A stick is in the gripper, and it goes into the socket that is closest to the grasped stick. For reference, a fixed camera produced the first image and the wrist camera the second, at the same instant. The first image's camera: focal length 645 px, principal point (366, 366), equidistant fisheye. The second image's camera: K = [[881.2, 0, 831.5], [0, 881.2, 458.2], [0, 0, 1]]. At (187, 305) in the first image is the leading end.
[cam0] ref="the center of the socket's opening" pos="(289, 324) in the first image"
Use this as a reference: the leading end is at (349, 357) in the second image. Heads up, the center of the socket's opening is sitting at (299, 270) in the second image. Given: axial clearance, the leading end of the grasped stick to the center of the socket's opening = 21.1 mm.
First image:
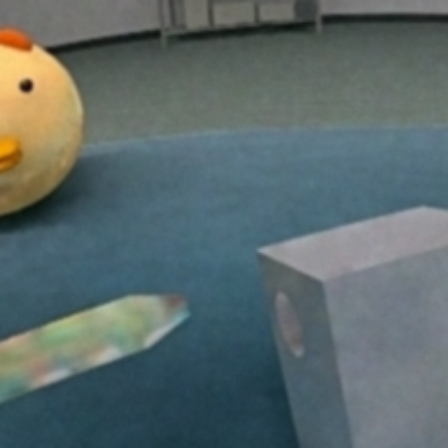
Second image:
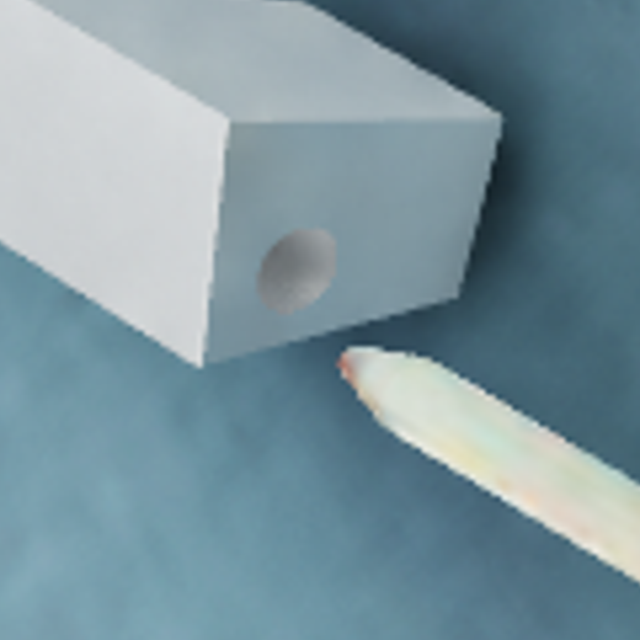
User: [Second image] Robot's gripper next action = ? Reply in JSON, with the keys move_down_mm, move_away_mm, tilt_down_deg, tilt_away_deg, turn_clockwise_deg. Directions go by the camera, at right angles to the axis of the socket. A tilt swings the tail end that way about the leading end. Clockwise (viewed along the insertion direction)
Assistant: {"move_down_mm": -7.3, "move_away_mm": 8.3, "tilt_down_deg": 1, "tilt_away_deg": -1, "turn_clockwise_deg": 0}

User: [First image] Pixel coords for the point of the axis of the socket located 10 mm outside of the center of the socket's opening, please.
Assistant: (247, 338)

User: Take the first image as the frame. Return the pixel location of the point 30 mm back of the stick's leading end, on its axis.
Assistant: (54, 352)

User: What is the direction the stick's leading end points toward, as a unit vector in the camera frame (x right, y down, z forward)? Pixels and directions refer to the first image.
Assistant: [0.87, -0.33, 0.36]

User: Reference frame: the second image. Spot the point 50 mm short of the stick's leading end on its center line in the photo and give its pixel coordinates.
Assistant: (636, 531)

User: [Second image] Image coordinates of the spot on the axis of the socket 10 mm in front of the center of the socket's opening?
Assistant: (349, 301)

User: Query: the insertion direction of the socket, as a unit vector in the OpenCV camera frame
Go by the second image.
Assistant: [-0.86, -0.51, 0.10]

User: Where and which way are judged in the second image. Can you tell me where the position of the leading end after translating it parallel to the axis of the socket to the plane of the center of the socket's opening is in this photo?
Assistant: (236, 287)

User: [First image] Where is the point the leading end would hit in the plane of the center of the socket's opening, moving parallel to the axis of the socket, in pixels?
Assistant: (278, 277)
